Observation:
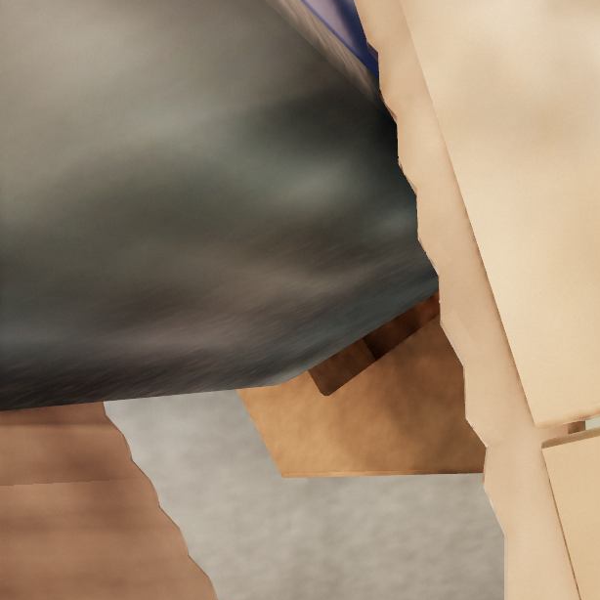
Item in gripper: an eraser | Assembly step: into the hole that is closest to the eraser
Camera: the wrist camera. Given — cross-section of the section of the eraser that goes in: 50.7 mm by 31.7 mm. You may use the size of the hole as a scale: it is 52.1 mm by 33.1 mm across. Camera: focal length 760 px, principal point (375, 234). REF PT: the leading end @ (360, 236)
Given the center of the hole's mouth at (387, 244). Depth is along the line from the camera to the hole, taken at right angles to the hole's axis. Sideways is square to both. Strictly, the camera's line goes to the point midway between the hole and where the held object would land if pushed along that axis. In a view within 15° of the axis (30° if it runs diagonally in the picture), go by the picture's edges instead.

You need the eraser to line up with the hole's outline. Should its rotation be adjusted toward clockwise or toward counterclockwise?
It should be adjusted toward counterclockwise.
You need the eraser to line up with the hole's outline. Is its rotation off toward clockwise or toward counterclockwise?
It's off toward clockwise.
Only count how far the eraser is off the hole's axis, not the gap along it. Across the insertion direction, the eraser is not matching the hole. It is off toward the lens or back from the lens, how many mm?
Back from the lens, 1.6 mm.
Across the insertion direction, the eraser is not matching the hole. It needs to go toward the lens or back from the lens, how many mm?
Toward the lens, 1.6 mm.
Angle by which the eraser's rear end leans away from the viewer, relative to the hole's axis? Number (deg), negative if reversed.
-3.1
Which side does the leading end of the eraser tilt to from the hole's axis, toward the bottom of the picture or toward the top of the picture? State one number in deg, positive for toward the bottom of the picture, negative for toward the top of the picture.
-1.2
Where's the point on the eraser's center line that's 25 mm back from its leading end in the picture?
(298, 212)
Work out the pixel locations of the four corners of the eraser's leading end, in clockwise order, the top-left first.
(218, 232), (432, 89), (525, 241), (289, 383)
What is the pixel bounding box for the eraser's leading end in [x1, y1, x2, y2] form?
[218, 89, 525, 383]
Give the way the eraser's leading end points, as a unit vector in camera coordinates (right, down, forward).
[0.34, 0.14, 0.93]
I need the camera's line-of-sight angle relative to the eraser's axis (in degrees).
22.5
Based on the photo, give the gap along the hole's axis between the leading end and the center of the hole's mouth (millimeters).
8.5
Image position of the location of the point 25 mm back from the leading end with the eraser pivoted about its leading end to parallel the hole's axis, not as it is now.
(293, 206)
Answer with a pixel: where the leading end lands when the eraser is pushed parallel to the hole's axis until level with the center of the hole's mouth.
(378, 245)
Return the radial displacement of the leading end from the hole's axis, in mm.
1.8
